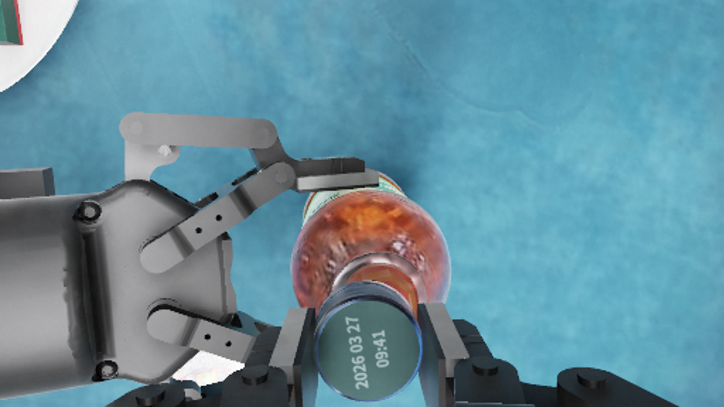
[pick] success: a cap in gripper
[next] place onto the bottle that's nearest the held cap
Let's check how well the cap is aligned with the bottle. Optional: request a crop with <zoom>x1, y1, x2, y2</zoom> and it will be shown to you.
<zoom>250, 217, 440, 407</zoom>
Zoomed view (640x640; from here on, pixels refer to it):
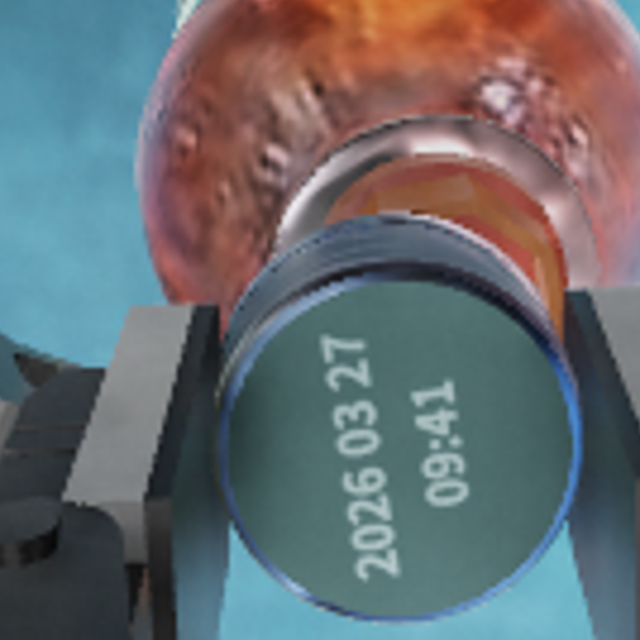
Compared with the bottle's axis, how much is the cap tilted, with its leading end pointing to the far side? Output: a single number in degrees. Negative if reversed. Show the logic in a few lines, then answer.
If it were straight, the cap would be seen about 20° from end-on
It's seen about 19° from end-on
Its rear end leans 20 - 19 = 1° to the near side, so its leading end points to the far side
=> 1
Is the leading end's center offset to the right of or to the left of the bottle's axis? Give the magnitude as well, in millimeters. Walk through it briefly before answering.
Leading end at [390, 382], bottle at [449, 319]
Gap along the axis ≈ 20.7 mm
Pushed straight on, it lands at [379, 305]
Its miss has a component of 65.9 px left
Scale that way ≈ 10.73 px/mm
Offset = 65.9 / 10.73 = 6.1 mm
=> Left, 6.1 mm
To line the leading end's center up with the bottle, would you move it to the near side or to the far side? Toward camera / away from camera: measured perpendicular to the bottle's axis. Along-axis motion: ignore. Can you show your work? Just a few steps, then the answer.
Leading end at [390, 382], bottle at [449, 319]
Gap along the axis ≈ 20.7 mm
Pushed straight on, it lands at [379, 305]
Its miss has a component of 27.8 px to the near side
Scale that way ≈ 10.37 px/mm
Offset = 27.8 / 10.37 = 2.7 mm
=> Far side
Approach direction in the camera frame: [-0.04, -0.13, 0.99]
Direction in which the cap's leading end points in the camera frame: [-0.04, -0.10, 0.99]
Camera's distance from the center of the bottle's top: 18.3 cm
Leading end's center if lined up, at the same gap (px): [469, 397]
